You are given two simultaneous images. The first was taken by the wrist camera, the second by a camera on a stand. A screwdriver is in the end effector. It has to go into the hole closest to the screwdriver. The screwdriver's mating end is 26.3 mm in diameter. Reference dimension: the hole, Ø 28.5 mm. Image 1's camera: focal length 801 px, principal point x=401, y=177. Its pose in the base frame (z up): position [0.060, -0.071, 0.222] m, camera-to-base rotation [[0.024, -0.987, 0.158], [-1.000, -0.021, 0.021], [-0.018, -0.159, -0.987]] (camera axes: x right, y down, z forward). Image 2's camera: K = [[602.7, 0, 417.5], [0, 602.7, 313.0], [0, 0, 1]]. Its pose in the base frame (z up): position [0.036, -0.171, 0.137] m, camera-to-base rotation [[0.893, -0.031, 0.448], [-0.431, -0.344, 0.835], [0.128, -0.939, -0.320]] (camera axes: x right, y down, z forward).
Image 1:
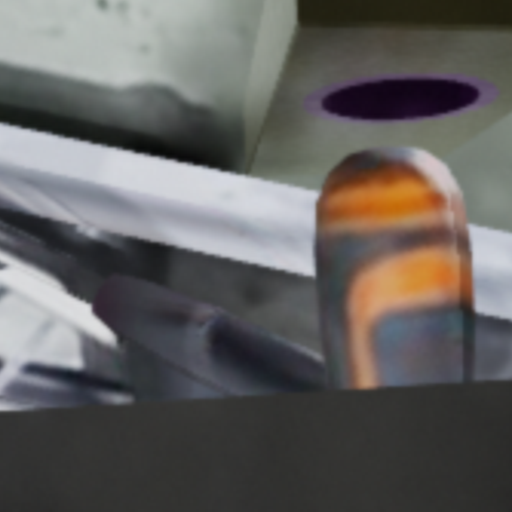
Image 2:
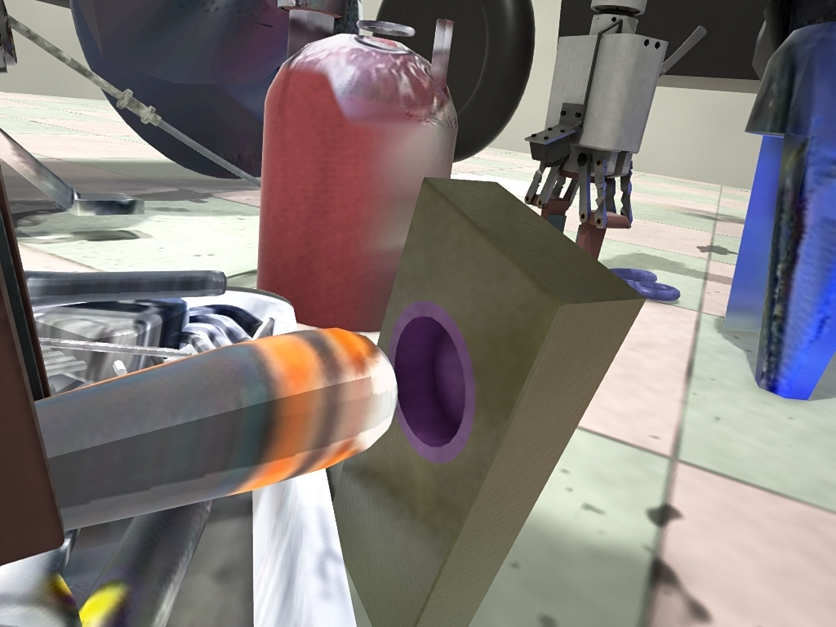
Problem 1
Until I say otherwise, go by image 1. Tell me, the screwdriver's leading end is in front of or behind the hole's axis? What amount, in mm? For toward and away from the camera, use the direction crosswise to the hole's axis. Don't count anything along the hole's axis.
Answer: 0.0 mm
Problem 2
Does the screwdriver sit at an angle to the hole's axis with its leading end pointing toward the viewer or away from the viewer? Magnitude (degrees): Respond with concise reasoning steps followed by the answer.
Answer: If it were straight, the screwdriver would be seen about 79° from end-on
It's seen about 85° from end-on
Its back end leans 85 - 79 = 6° away from the viewer, so its leading end points toward the viewer
So: toward, 6°
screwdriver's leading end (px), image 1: x=386, y=147
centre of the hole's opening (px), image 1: x=400, y=101
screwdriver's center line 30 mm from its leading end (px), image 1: x=396, y=316
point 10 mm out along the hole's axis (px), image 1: x=404, y=155
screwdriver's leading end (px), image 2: x=386, y=379
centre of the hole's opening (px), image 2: x=426, y=381
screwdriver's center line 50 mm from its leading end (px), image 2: x=133, y=443
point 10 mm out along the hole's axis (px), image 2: x=386, y=386
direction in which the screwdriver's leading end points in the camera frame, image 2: [0.86, -0.17, 0.48]
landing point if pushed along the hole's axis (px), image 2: x=419, y=375
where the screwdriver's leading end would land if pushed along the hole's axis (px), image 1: x=383, y=102
